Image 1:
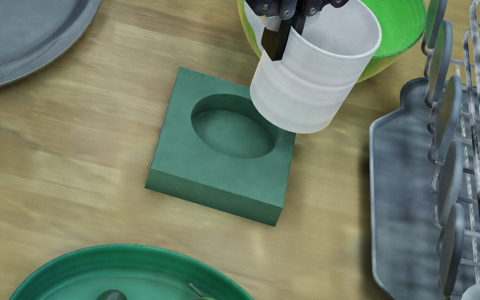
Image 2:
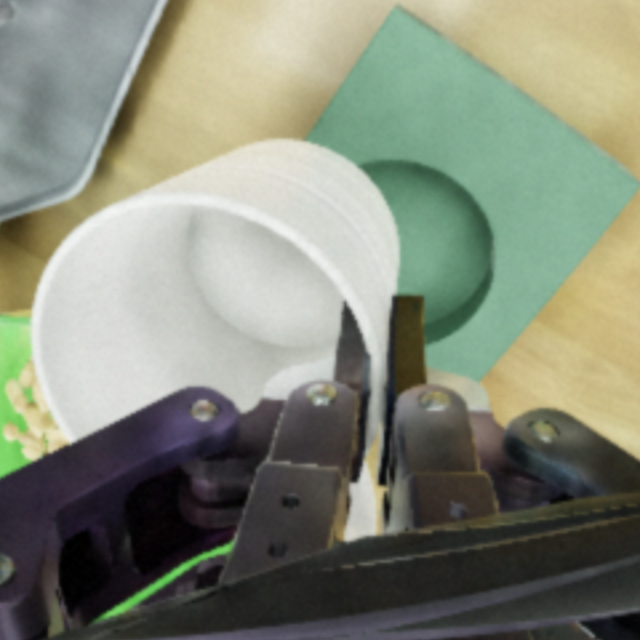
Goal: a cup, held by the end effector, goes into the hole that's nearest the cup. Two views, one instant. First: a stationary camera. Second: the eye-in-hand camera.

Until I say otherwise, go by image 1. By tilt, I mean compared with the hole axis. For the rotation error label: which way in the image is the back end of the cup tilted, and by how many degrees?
Right, 3°
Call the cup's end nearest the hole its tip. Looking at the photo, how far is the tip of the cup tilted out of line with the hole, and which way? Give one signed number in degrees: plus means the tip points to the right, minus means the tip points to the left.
-3°
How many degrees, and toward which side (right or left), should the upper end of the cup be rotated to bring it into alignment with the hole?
3° to the left
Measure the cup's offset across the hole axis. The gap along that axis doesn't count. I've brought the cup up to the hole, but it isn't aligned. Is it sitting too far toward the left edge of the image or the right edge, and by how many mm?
The right edge, 32.0 mm
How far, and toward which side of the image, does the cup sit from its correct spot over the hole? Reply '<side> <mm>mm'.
right 32.0mm
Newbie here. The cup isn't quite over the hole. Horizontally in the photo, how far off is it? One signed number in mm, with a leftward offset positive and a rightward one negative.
-32.0 mm
